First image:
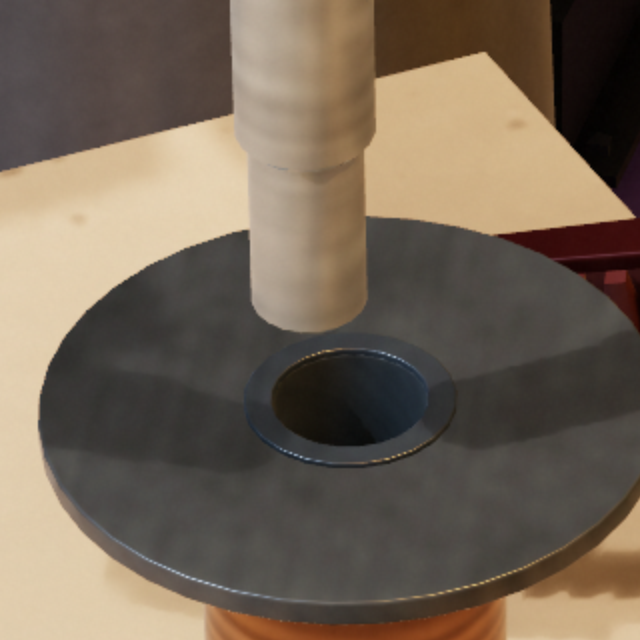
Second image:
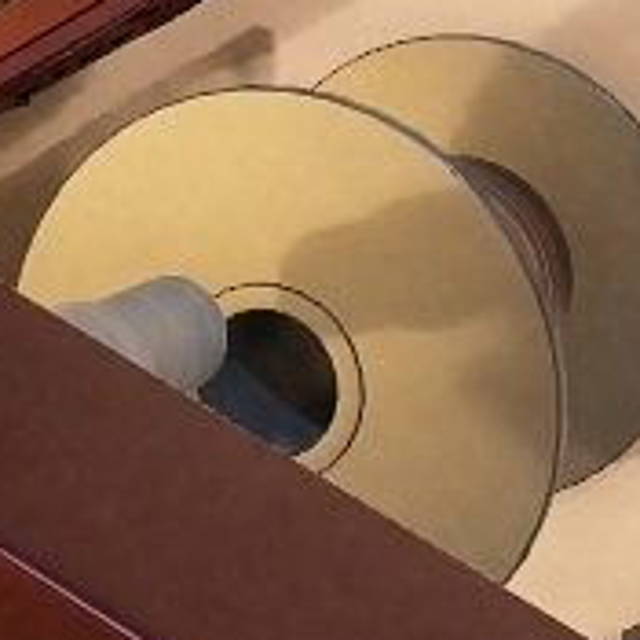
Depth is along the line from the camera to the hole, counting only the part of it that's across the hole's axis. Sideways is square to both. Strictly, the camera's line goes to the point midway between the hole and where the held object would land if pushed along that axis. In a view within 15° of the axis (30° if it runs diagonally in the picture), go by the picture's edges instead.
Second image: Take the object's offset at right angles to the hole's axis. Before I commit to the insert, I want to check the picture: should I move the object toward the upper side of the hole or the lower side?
Move it toward the lower side in the picture.
